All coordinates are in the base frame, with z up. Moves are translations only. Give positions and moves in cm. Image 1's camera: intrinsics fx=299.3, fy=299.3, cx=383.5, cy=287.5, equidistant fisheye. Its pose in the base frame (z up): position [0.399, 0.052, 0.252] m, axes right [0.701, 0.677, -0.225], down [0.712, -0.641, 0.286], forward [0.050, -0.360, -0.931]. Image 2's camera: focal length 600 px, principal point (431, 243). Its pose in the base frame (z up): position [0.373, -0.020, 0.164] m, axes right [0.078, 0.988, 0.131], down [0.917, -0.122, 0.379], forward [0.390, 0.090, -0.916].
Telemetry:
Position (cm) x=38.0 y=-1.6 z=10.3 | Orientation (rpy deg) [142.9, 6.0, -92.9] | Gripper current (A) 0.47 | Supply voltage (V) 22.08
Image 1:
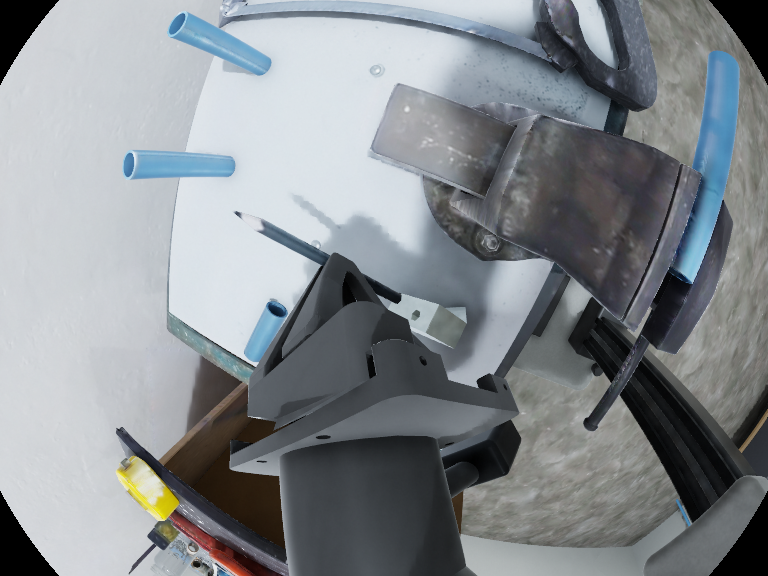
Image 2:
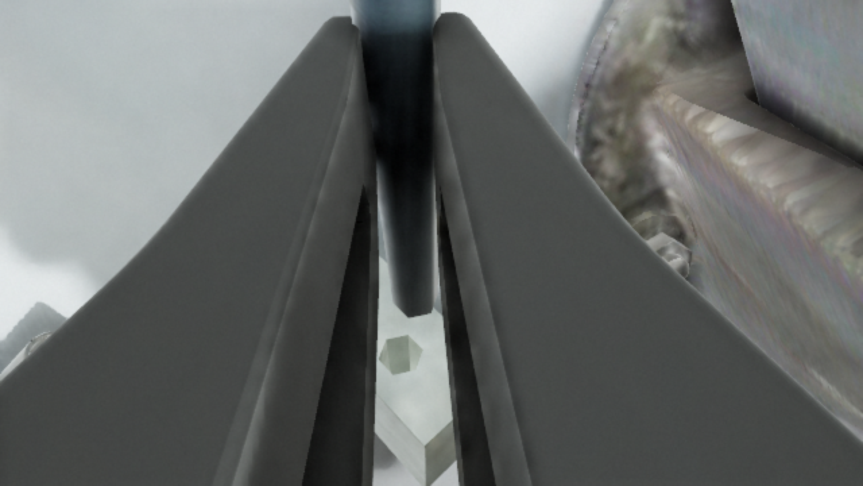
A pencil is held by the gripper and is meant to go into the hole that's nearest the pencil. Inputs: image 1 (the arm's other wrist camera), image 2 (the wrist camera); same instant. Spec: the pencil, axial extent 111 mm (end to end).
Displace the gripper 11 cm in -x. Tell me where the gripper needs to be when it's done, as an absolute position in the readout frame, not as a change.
x=27.0 y=-1.6 z=10.3
